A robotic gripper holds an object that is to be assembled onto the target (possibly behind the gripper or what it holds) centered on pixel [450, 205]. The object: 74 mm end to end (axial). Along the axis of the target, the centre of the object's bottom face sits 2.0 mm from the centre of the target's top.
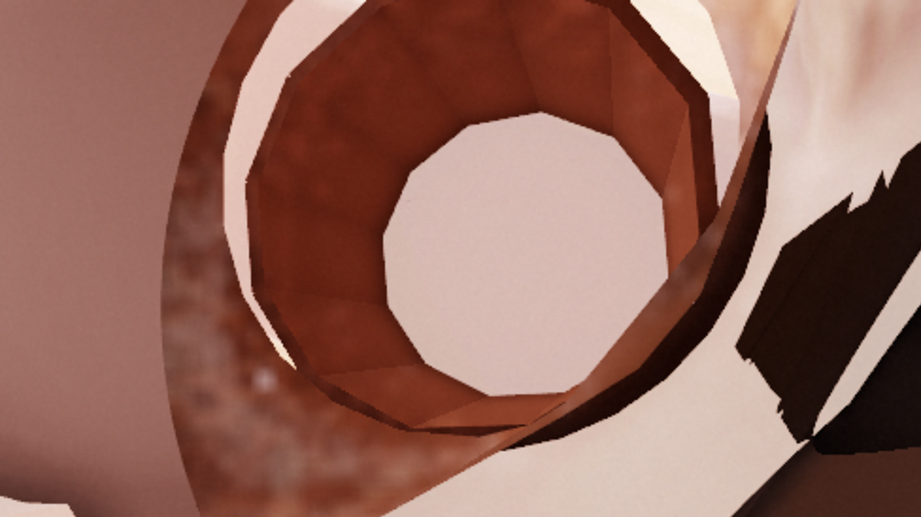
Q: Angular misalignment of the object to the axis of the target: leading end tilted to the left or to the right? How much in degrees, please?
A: Right, 2°

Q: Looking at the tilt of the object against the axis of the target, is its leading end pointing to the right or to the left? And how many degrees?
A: Right, 2°

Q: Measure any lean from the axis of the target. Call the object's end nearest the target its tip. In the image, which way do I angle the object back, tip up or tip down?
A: Tip down

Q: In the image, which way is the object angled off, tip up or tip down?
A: Tip up

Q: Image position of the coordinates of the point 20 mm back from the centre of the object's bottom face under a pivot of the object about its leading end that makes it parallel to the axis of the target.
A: [336, 79]

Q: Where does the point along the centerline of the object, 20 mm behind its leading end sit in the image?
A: [326, 94]

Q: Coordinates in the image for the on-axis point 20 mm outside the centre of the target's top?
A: [353, 132]

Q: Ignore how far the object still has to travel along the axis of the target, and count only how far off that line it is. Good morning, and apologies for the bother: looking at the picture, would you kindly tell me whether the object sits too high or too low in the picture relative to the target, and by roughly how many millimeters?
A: Too high, by 2 mm

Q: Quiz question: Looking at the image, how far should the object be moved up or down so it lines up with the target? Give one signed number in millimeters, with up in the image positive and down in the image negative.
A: -2 mm

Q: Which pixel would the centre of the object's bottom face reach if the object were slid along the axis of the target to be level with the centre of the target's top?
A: [449, 180]

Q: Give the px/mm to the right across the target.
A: 11.9

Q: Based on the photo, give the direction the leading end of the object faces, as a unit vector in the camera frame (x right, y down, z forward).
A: [0.38, -0.04, 0.92]
